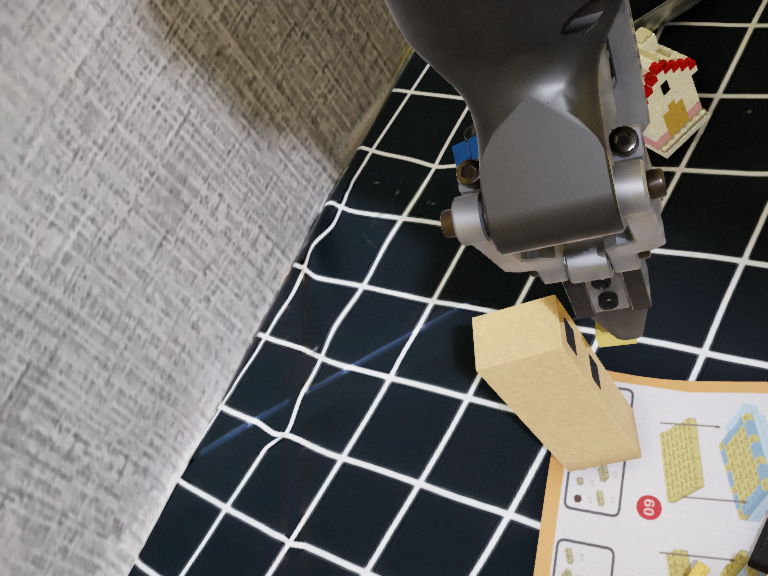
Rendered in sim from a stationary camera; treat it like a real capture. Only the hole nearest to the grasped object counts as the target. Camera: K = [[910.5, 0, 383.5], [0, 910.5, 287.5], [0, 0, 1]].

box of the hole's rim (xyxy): [563, 317, 576, 355]
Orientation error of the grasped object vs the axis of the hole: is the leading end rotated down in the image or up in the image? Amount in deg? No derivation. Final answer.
up, 8°
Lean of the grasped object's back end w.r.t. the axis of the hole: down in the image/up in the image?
down
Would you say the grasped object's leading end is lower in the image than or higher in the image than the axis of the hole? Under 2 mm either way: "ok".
ok
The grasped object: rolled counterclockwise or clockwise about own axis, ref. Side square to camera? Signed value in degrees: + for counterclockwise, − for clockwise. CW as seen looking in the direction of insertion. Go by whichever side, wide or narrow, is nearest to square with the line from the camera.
-32
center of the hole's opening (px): [570, 336]
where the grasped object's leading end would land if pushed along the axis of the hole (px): [570, 337]
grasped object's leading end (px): [596, 330]
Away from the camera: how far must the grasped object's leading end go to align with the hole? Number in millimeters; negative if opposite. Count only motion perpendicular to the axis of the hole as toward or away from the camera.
0
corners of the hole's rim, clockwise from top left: [563, 317], [573, 330], [576, 355], [567, 341]
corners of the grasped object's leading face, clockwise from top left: [593, 313], [598, 326], [599, 347], [594, 334]
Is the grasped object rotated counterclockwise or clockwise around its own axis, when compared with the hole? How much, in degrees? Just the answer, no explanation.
clockwise, 2°
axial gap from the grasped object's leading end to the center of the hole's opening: 8 mm
